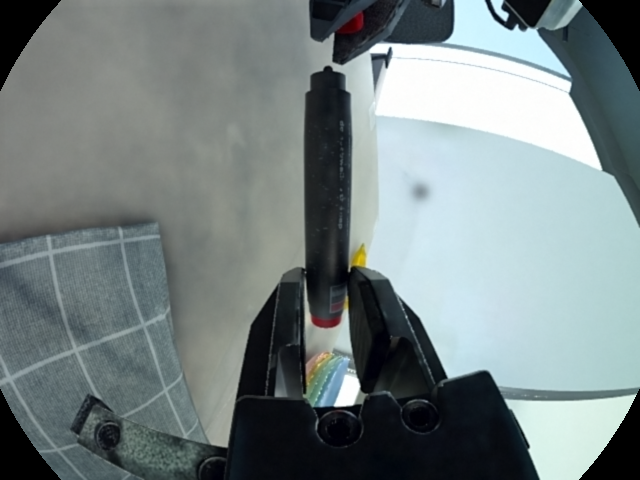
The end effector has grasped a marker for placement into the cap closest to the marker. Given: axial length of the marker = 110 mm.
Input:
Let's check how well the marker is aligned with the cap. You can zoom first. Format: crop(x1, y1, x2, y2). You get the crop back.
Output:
crop(200, 0, 450, 250)
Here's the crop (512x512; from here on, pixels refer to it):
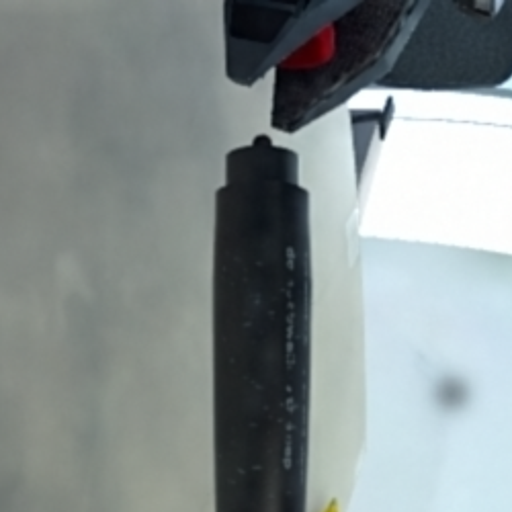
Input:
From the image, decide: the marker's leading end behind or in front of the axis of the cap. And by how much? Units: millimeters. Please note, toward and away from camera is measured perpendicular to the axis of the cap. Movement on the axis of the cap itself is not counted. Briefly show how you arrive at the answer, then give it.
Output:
Leading end at (262, 134), cap at (288, 47)
Gap along the axis ≈ 24.2 mm
Pushed straight in, it lands at (272, 38)
Its miss has a component of 7.9 px toward the viewer
Scale that way ≈ 2.42 px/mm
Offset = 7.9 / 2.42 = 3.3 mm
=> 3.3 mm in front
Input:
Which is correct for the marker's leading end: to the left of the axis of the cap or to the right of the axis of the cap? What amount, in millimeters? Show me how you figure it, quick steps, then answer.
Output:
Leading end at (262, 134), cap at (288, 47)
Gap along the axis ≈ 24.2 mm
Pushed straight in, it lands at (272, 38)
Its miss has a component of 17.1 px to the left
Scale that way ≈ 4.94 px/mm
Offset = 17.1 / 4.94 = 3.5 mm
=> 3.5 mm left
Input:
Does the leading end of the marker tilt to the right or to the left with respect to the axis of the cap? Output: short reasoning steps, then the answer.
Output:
Leading end at (262, 134)
50 mm back along its center line: (262, 386)
If it were straight, that would be at (238, 385)
The difference has a component of 23.8 px to the right
At about 5.31 px/mm, that's 23.8 / 5.31 = 4.5 mm
Its tail end leans asin(4.5 / 50) = 5° that way, so its leading end points to the left
=> left
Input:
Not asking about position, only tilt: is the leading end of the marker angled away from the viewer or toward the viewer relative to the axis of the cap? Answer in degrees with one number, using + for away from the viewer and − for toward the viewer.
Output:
1
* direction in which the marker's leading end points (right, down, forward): [0.00, -0.96, -0.29]
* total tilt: 5 degrees
